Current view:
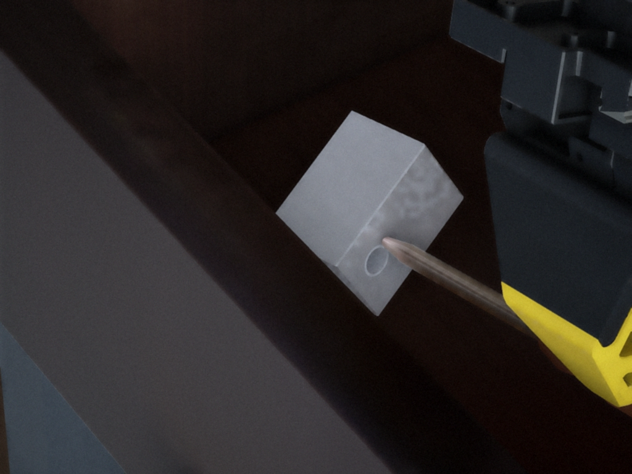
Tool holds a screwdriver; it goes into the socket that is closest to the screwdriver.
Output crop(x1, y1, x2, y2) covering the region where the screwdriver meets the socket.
crop(340, 170, 460, 290)
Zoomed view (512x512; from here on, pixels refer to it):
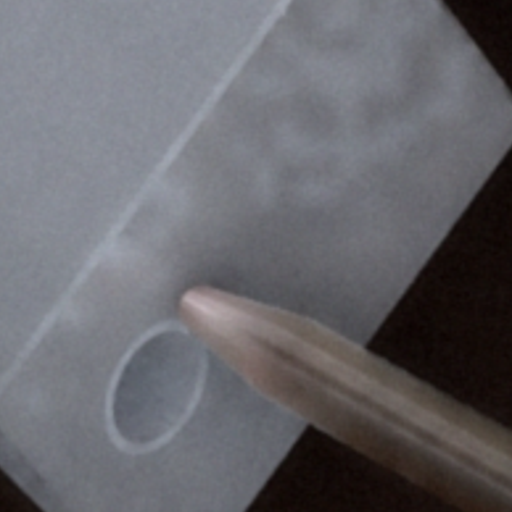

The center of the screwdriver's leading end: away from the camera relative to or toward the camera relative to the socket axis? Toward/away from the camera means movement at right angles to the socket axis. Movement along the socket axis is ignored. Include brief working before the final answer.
Leading end at [196, 306], socket at [156, 387]
Gap along the axis ≈ 1.7 mm
Pushed straight in, it lands at [177, 297]
Its miss has a component of 21.6 px toward the camera
Scale that way ≈ 9.23 px/mm
Offset = 21.6 / 9.23 = 2.3 mm
So: toward

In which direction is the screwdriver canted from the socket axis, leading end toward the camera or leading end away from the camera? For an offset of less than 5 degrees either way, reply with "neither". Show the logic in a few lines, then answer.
If it were straight, the screwdriver would be seen about 53° from end-on
It's seen about 44° from end-on
Its rear end leans 53 - 44 = 9° toward the camera, so its leading end points away from the camera
So: away
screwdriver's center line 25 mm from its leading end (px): [434, 441]
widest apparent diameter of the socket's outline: 121 px
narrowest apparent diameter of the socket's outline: 74 px
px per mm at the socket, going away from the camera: 9.2
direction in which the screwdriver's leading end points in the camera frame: [-0.59, -0.34, 0.73]
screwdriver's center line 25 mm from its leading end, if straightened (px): [473, 444]
